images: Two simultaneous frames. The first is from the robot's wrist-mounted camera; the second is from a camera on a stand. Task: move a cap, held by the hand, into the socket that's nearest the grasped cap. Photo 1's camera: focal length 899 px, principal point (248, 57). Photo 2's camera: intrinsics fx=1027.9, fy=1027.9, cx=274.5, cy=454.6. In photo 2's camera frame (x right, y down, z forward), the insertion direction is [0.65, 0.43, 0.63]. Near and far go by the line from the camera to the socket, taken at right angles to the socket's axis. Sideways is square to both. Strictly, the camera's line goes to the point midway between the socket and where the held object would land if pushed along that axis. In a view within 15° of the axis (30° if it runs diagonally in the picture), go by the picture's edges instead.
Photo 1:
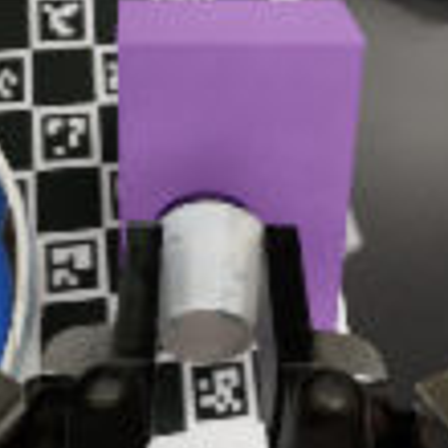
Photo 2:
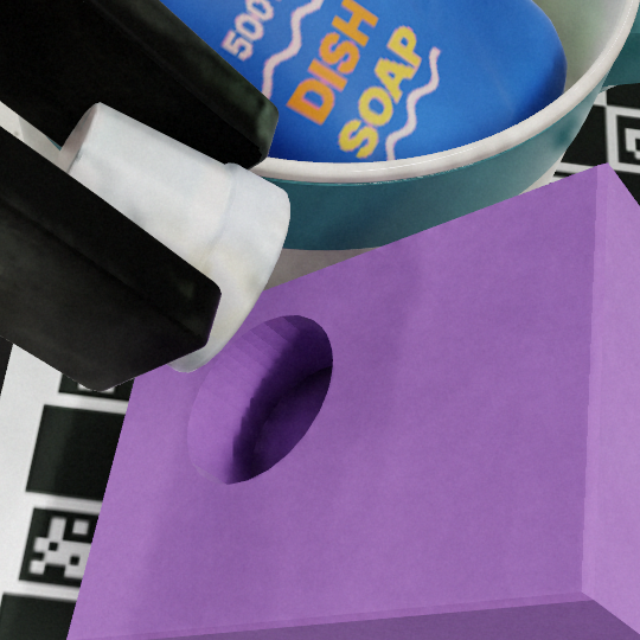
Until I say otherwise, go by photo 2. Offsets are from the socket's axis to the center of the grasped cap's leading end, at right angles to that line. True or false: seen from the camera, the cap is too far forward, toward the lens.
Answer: True

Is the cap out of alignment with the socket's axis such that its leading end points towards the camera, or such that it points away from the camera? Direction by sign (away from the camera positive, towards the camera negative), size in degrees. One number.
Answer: -15

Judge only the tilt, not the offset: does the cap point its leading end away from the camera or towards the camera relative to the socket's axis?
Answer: Towards

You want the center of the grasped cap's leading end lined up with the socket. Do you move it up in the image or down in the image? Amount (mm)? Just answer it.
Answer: 10.1 mm down

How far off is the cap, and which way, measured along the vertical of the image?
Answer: 10.1 mm toward the top
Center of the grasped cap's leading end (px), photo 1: (208, 239)
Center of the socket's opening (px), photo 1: (204, 240)
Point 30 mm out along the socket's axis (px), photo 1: (213, 323)
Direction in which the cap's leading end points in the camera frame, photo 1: [-0.02, -0.63, 0.78]
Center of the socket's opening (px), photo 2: (256, 397)
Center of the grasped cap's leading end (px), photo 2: (232, 282)
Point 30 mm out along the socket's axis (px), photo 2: (97, 285)
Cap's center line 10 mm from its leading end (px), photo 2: (161, 240)
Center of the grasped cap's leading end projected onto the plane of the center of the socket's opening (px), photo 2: (340, 368)
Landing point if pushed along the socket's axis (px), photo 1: (202, 186)
